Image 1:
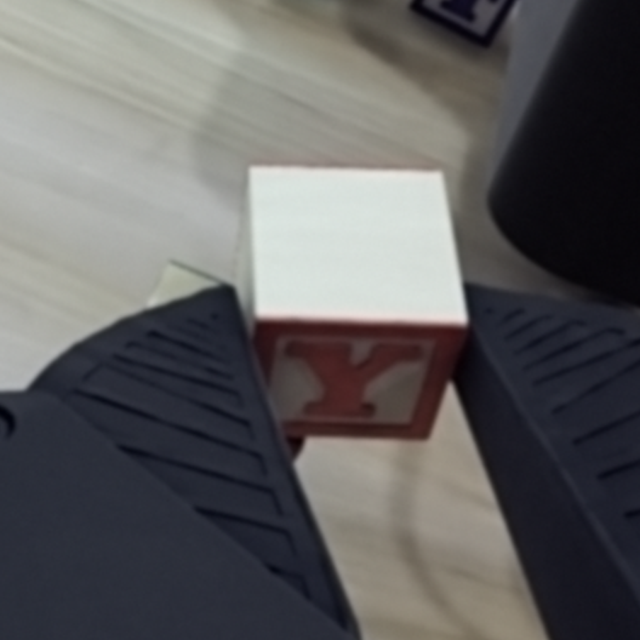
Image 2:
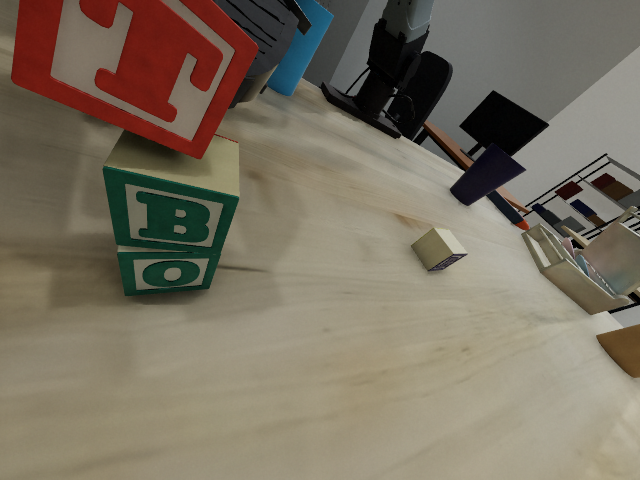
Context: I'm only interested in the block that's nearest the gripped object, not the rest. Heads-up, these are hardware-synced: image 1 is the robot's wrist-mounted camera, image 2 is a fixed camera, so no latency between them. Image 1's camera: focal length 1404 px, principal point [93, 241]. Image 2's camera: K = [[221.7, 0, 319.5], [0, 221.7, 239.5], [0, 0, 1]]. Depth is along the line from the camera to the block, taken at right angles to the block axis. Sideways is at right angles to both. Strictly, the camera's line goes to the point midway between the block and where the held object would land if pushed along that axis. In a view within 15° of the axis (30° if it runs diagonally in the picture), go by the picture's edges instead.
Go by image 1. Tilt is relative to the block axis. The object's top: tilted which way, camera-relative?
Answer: Toward the camera.
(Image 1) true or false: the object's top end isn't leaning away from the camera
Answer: true
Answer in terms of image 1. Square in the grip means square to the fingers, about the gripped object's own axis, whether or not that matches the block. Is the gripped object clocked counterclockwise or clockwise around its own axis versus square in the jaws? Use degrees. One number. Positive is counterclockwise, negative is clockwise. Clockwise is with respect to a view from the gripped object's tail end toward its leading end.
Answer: -5
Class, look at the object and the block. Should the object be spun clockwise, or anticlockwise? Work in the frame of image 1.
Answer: clockwise
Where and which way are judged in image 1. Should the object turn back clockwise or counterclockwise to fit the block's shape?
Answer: clockwise
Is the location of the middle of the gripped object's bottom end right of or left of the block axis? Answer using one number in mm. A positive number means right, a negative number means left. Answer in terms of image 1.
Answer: 14
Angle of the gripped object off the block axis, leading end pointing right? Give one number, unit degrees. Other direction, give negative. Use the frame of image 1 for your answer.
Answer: 12
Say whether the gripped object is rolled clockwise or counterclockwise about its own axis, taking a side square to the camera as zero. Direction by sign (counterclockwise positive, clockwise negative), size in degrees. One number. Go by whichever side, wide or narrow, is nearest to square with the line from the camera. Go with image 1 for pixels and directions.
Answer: 14
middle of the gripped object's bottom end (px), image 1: [326, 358]
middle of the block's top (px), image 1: [233, 348]
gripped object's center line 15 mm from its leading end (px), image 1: [339, 300]
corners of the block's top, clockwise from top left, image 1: [167, 257], [326, 321], [306, 447], [130, 377]
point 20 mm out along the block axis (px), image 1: [279, 263]
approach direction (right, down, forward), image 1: [-0.29, 0.70, 0.65]
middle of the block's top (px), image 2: [187, 151]
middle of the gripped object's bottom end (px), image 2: [126, 102]
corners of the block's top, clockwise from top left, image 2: [136, 105], [239, 141], [240, 198], [100, 166]
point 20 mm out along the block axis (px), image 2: [196, 77]
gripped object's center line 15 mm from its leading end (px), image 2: [147, 39]
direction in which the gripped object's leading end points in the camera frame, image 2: [-0.63, 0.68, 0.37]
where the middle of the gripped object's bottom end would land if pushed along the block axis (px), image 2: [128, 129]
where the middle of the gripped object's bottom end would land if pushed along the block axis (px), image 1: [308, 386]
